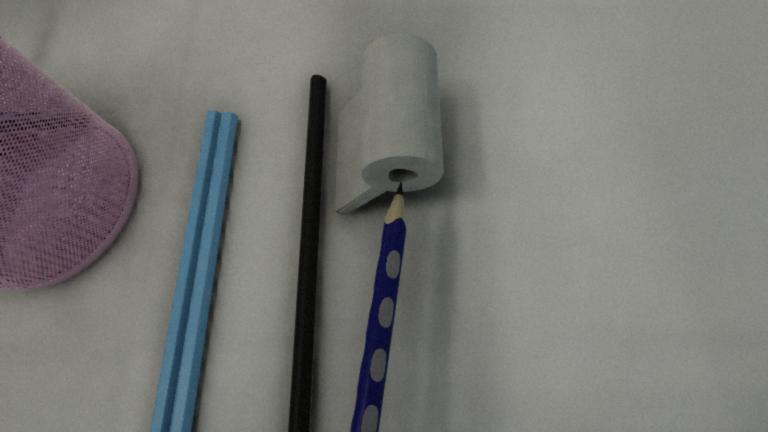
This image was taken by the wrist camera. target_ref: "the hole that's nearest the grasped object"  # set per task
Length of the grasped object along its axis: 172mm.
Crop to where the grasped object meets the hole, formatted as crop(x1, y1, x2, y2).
crop(350, 150, 470, 270)
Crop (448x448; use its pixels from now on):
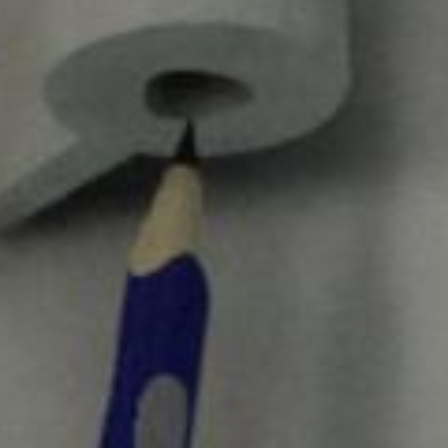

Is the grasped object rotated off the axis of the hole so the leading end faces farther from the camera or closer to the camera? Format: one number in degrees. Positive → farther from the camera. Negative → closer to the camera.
3.7

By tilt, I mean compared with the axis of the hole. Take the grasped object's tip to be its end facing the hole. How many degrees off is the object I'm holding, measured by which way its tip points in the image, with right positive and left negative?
8.6°

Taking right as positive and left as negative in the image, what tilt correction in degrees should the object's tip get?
-8.6°
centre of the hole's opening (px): (194, 95)
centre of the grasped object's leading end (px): (190, 122)
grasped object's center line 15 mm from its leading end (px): (166, 284)
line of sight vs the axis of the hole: 64.1°
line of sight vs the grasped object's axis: 61.7°
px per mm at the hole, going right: 11.8
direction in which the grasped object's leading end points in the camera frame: [0.15, -0.90, 0.40]
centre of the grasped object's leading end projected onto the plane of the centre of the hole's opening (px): (190, 93)
